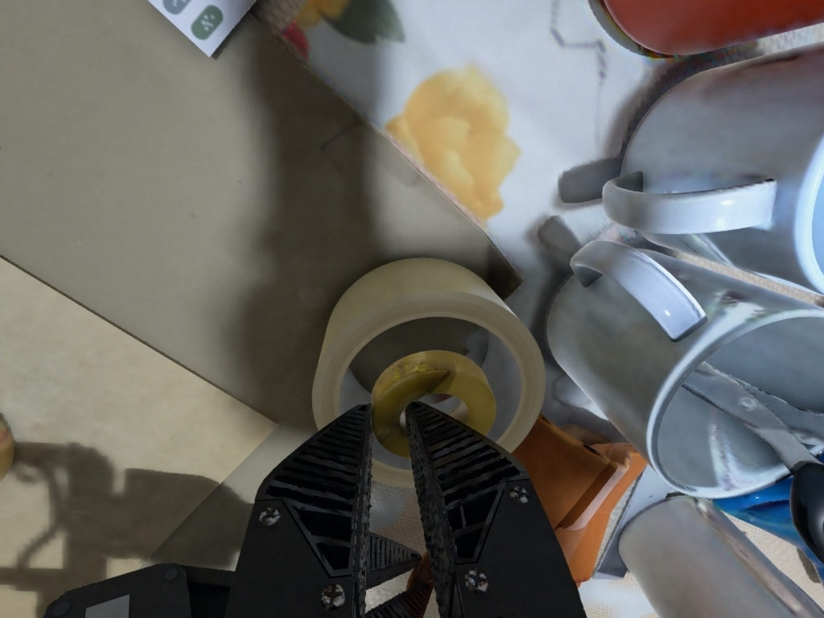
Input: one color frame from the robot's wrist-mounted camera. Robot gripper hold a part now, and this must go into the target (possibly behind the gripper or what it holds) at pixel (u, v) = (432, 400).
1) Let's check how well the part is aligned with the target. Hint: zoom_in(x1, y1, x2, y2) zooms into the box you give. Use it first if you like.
zoom_in(260, 220, 580, 540)
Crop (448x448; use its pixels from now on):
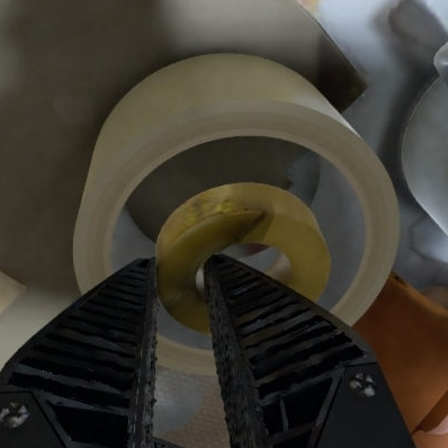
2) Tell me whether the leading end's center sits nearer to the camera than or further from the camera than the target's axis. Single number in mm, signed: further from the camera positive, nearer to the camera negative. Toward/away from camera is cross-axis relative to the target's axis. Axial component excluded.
-4.9
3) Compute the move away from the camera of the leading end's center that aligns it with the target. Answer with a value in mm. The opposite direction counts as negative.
+4.9
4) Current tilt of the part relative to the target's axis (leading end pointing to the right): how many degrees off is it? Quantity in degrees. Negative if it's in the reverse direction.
+2
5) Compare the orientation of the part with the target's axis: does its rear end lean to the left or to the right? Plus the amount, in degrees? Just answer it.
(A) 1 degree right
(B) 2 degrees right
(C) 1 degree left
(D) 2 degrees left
D
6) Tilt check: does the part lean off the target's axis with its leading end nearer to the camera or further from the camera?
Nearer
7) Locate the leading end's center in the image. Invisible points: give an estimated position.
[238, 247]
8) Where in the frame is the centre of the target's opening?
[240, 253]
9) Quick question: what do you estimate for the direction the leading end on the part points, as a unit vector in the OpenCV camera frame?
[-0.10, -0.51, 0.85]
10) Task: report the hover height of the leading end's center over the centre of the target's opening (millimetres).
3.8
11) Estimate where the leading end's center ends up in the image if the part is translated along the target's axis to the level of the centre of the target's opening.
[236, 240]
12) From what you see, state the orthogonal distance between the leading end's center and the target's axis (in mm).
5.0
